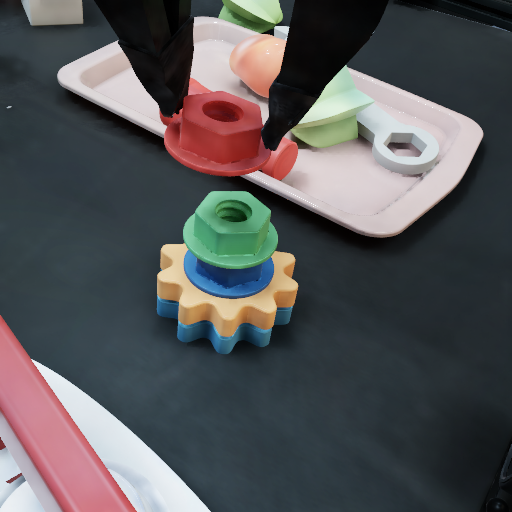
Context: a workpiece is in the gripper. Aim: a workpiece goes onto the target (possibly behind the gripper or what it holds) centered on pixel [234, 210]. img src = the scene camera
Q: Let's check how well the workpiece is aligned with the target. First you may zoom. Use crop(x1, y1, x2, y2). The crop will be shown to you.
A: crop(130, 80, 330, 280)
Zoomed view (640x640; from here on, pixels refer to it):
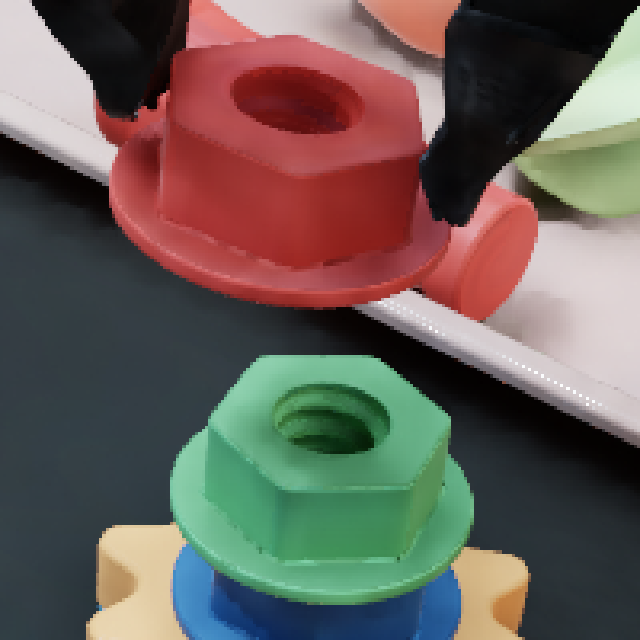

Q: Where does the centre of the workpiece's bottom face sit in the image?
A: (281, 211)

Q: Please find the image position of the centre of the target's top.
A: (333, 417)

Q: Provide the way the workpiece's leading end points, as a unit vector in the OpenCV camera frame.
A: [-0.17, 0.74, 0.65]

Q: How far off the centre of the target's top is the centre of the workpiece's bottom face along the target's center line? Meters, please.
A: 0.0260 m

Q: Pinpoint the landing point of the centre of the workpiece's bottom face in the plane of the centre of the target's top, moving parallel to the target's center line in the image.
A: (261, 418)

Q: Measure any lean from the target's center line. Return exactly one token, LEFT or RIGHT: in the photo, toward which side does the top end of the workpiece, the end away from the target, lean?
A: RIGHT

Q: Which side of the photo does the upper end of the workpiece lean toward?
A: The right.

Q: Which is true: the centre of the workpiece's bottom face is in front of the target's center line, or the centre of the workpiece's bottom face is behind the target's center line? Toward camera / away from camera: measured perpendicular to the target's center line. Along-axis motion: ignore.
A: in front

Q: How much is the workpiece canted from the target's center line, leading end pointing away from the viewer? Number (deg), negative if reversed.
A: 0
